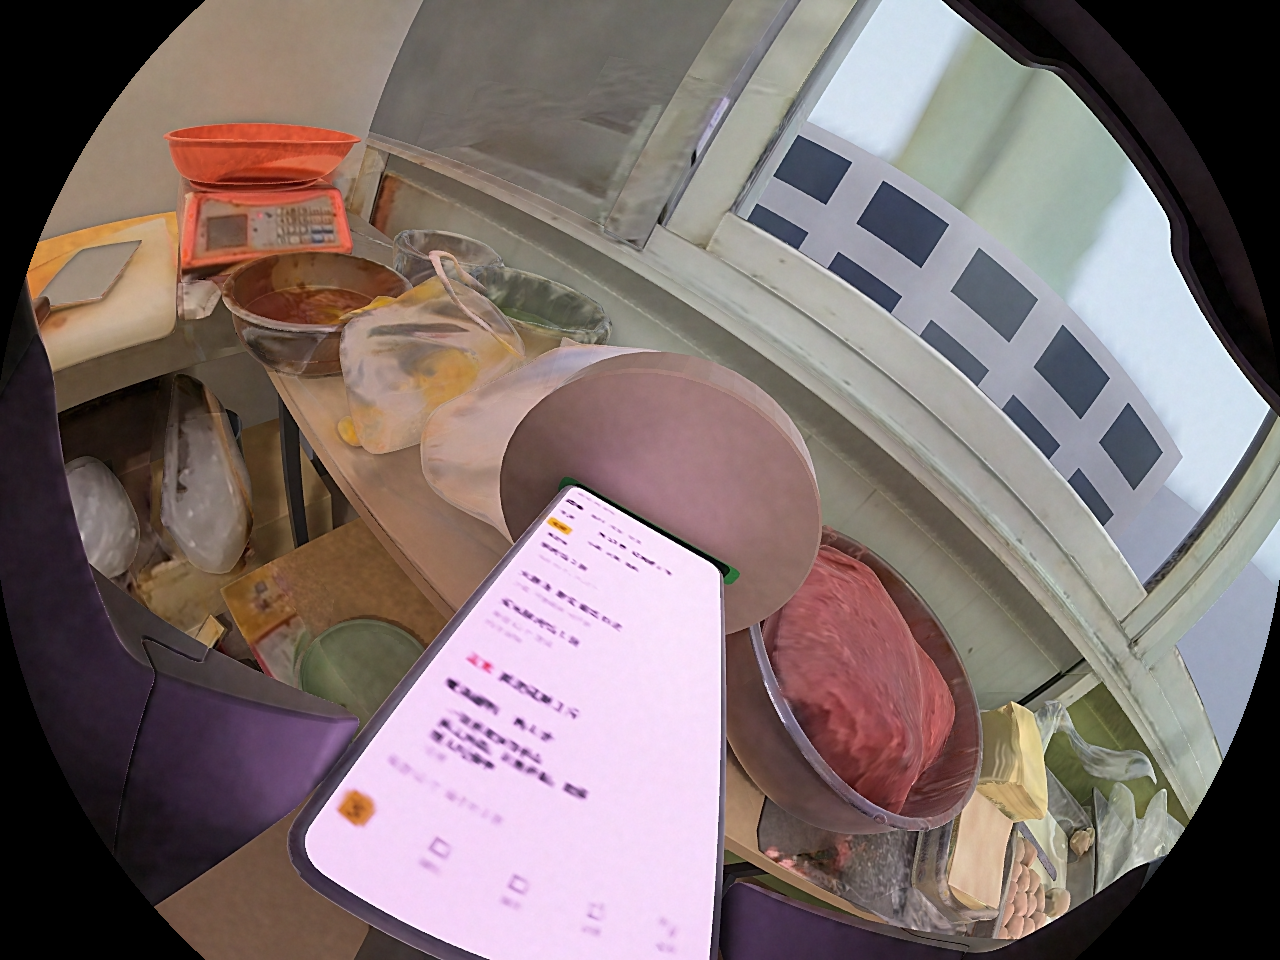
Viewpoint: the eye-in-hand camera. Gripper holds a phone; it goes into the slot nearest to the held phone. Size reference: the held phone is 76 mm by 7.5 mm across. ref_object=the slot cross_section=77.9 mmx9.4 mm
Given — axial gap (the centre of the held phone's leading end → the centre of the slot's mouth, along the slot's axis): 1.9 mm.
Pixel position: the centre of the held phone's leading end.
[644, 531]
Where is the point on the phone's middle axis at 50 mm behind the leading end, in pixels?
[623, 597]
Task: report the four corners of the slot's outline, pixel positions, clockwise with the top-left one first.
[574, 480], [732, 568], [721, 581], [566, 496]
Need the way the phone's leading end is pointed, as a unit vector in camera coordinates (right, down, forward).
[0.14, -0.32, 0.94]
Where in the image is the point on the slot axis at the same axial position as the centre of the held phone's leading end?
[649, 536]
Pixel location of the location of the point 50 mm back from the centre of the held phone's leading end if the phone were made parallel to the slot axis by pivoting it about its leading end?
[611, 619]
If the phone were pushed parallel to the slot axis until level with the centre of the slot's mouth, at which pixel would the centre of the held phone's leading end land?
[645, 528]
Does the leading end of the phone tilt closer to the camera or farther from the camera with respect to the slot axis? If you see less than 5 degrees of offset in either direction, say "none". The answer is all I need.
farther
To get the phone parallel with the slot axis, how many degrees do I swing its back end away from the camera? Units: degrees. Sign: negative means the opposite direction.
13
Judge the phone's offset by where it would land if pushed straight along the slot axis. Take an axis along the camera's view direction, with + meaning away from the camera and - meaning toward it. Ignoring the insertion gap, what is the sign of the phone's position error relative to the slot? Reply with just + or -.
-
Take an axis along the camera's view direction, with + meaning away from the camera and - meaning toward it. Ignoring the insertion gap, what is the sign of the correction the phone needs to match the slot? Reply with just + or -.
+
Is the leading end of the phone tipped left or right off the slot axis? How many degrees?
left, 1 degree
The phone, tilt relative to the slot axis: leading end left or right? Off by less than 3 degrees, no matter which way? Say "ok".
ok
